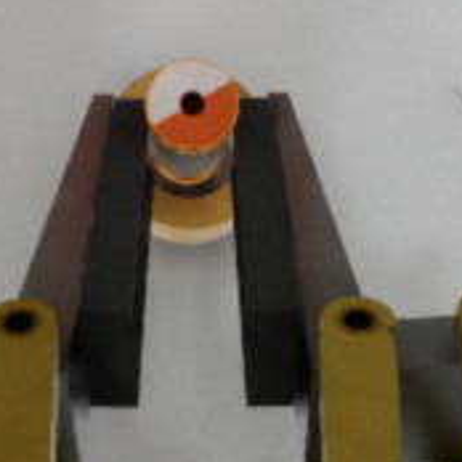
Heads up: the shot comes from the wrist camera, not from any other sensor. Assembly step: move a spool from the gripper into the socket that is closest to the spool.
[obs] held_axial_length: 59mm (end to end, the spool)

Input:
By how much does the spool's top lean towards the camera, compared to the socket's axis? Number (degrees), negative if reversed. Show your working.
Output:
If it were straight, the spool would be seen about 16° from end-on
It's seen about 8° from end-on
Its top leans 16 - 8 = 8° nearer to the camera, so its leading end points further from the camera
Answer: 8
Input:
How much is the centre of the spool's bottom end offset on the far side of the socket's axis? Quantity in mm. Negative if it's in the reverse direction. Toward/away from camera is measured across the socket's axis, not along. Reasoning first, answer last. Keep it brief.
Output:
Leading end at [187, 149], socket at [187, 144]
Gap along the axis ≈ 4.4 mm
Pushed straight in, it lands at [186, 154]
Its miss has a component of 10.2 px nearer to the camera
Scale that way ≈ 3.74 px/mm
Offset = 10.2 / 3.74 = 2.7 mm
Answer: -2.7
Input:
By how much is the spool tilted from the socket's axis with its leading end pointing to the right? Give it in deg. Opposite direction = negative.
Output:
0
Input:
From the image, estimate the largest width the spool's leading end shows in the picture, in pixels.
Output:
70
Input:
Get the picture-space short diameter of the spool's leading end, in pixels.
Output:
69
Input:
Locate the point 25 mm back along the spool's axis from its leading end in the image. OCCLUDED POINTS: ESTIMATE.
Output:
[189, 133]
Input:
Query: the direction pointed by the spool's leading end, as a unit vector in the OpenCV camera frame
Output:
[-0.07, 0.28, 0.96]
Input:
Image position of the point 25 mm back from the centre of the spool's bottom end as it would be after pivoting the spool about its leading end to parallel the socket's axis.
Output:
[190, 119]
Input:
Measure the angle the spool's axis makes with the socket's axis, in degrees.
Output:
7
